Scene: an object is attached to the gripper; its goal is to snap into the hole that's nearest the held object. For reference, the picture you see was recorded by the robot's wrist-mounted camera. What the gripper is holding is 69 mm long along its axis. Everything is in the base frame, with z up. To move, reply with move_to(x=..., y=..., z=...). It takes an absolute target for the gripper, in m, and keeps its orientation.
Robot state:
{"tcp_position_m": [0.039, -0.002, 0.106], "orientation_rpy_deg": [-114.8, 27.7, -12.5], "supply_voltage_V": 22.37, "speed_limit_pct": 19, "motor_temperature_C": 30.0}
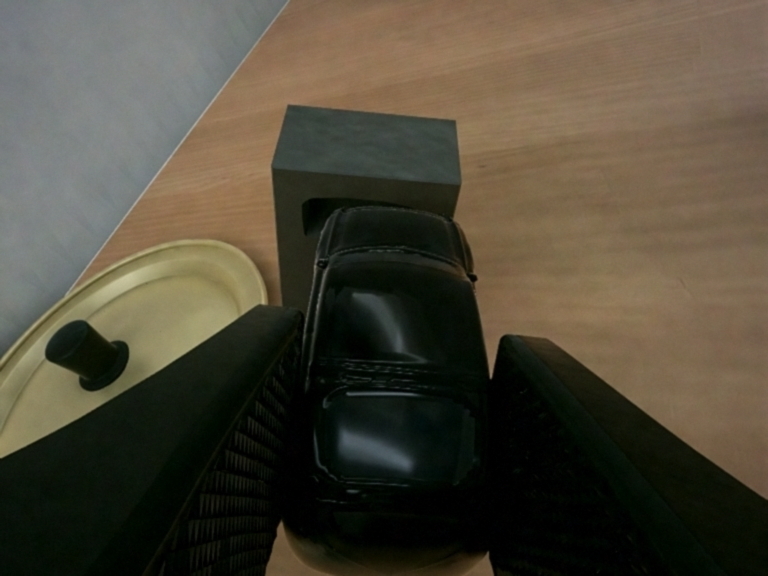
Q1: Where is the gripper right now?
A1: [0.039, -0.002, 0.106]
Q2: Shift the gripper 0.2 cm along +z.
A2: move_to(x=0.039, y=-0.002, z=0.108)
